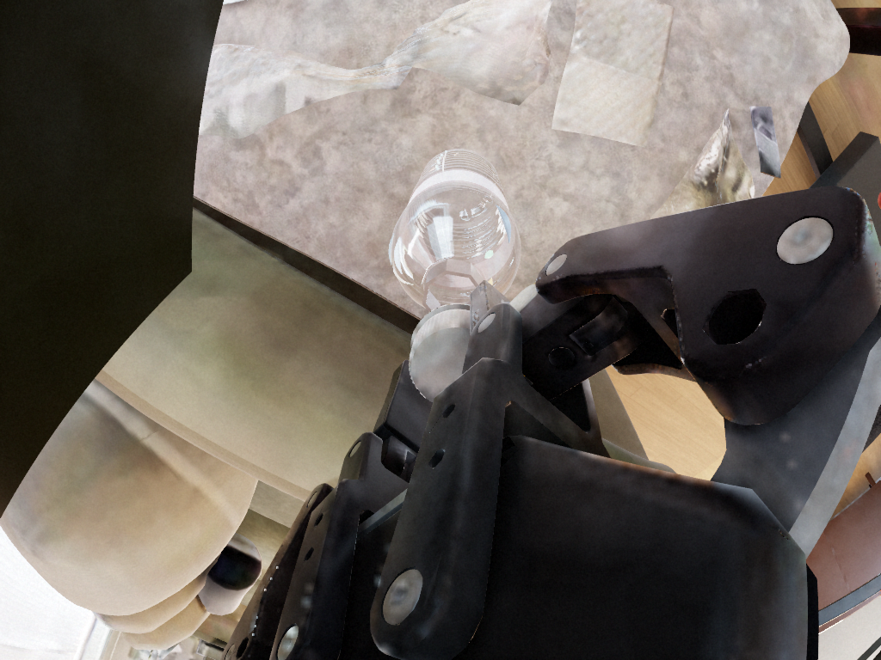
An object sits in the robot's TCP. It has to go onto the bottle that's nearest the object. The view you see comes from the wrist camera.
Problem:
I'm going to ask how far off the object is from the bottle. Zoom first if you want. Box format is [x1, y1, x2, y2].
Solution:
[380, 230, 570, 420]
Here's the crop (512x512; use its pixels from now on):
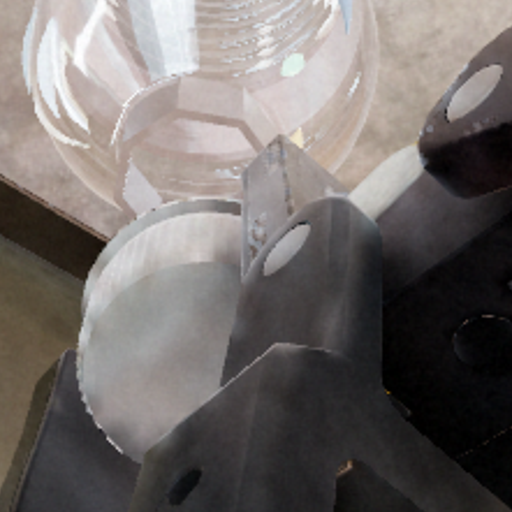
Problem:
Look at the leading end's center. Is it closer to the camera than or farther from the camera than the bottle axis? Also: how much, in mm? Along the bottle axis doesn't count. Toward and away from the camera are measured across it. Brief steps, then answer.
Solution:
Leading end at (209, 317), bottle at (196, 184)
Gap along the axis ≈ 30.7 mm
Pushed straight on, it lands at (213, 190)
Its miss has a component of 5.3 px farther from the camera
Scale that way ≈ 6.08 px/mm
Offset = 5.3 / 6.08 = 0.9 mm
So: farther, 0.9 mm
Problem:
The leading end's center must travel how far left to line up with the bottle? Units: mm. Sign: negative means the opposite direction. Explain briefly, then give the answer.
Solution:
Leading end at (209, 317), bottle at (196, 184)
Gap along the axis ≈ 30.7 mm
Pushed straight on, it lands at (213, 190)
Its miss has a component of 17.5 px right
Scale that way ≈ 6.98 px/mm
Offset = 17.5 / 6.98 = 2.5 mm
So: 2.5
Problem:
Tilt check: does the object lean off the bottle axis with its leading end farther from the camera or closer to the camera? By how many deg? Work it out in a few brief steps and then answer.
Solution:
If it were straight, the object would be seen about 36° from end-on
It's seen about 24° from end-on
Its back end leans 36 - 24 = 12° closer to the camera, so its leading end points farther from the camera
So: farther, 12°
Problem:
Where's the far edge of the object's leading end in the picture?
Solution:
(203, 427)
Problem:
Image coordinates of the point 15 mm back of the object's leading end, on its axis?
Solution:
(207, 375)
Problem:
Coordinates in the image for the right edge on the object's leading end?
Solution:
(336, 323)
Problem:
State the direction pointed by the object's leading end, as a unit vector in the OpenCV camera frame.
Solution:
[0.05, -0.37, 0.93]
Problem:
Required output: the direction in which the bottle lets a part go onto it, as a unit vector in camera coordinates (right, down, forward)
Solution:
[0.06, -0.55, 0.83]
